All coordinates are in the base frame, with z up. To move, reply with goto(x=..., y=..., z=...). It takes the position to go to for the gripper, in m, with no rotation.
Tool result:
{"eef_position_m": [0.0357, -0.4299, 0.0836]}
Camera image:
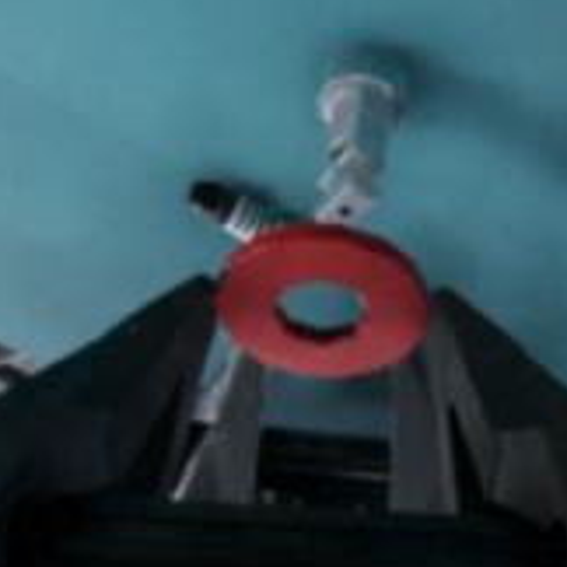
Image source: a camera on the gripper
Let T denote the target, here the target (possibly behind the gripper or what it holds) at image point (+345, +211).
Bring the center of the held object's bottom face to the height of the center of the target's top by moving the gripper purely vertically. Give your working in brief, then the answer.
Now at [0.0357, -0.4299, 0.0836]
Move by [0.0000, 0.0000, -0.0251]
x: 0.0357 + 0.0000 = 0.0357
y: -0.4299 + 0.0000 = -0.4299
z: 0.0836 - 0.0251 = 0.0585
Answer: goto(x=0.0357, y=-0.4299, z=0.0585)
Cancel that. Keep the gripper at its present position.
goto(x=0.0357, y=-0.4299, z=0.0836)
